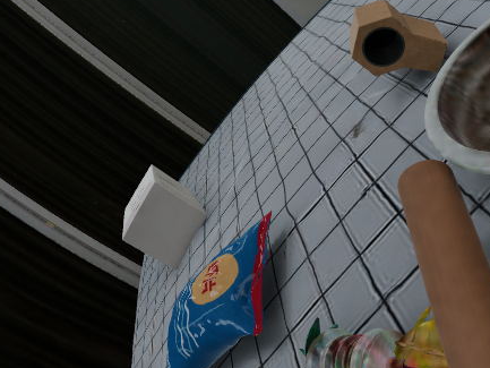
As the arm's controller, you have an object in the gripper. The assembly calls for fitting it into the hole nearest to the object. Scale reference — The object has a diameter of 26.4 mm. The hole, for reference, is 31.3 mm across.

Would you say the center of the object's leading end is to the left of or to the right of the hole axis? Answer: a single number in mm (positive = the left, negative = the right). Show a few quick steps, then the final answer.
Leading end at (425, 180), hole at (383, 47)
Gap along the axis ≈ 177.9 mm
Pushed straight in, it lands at (383, 47)
Its miss has a component of 0.6 px to the left
Scale that way ≈ 1.26 px/mm
Offset = 0.6 / 1.26 = 0.5 mm
Answer: 0.5
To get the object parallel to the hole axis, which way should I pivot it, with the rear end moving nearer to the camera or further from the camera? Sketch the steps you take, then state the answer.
If it were straight, the object would be seen about 39° from end-on
It's seen about 46° from end-on
Its rear end leans 46 - 39 = 7° further from the camera, so its leading end points nearer to the camera
Answer: nearer
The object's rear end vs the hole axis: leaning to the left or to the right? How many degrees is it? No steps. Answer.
0°
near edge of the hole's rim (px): (378, 29)
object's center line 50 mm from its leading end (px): (455, 269)
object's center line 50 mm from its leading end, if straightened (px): (451, 261)
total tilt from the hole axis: 7°
